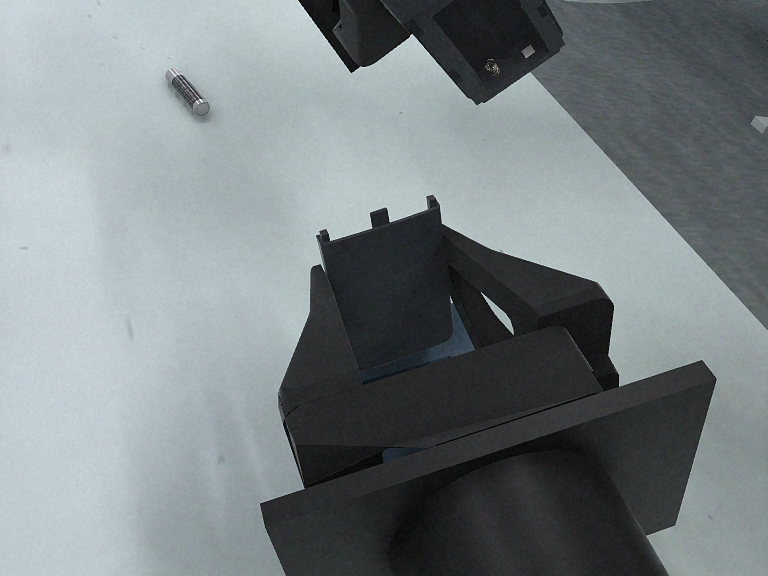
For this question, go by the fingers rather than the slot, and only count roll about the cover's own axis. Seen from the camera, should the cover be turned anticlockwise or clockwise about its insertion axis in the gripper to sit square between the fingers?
Clockwise
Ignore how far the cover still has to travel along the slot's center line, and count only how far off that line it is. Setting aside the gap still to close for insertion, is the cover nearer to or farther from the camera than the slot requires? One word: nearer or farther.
farther
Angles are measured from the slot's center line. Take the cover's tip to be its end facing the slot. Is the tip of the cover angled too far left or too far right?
Too far right
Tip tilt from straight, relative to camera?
9.6° toward the camera.
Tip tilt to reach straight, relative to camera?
9.6° away from the camera.
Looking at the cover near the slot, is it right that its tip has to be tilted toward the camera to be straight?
No
